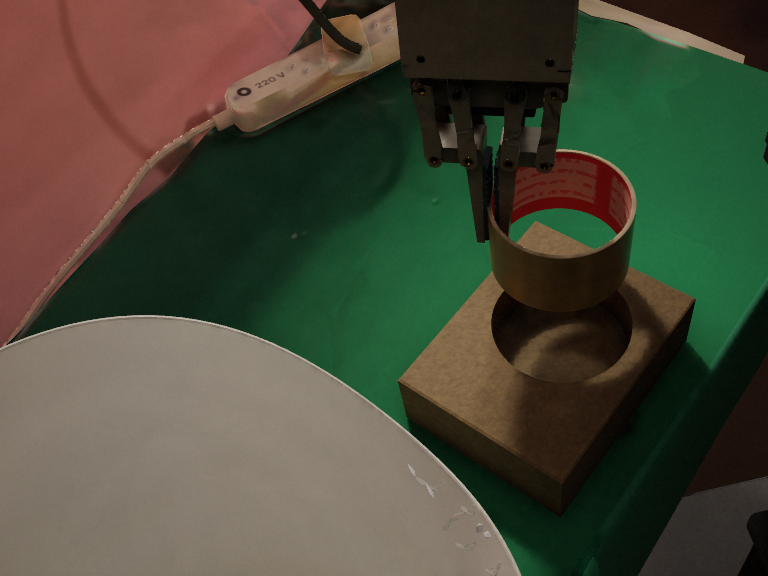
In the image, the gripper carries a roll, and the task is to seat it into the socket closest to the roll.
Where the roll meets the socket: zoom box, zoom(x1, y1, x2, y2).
zoom(350, 100, 690, 440)
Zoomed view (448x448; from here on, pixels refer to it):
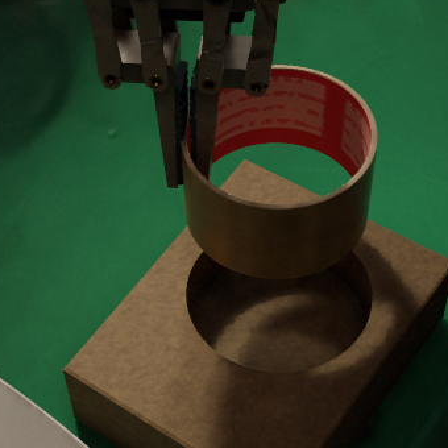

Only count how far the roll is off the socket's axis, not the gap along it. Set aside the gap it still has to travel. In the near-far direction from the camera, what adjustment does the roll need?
Move it nearer the camera.

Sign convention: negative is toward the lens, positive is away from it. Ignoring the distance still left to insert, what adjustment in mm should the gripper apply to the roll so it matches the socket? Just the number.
-26

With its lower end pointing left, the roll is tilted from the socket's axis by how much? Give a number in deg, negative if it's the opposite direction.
0

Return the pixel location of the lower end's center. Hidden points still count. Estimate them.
(275, 206)

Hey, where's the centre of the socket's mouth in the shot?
(277, 293)

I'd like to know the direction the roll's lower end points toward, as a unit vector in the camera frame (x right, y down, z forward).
[0.13, 0.60, 0.79]

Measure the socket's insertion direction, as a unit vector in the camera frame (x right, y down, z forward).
[0.14, 0.59, 0.80]

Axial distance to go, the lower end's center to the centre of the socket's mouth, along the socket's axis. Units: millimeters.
31 mm

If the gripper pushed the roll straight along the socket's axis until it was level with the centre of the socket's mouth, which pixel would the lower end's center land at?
(274, 247)
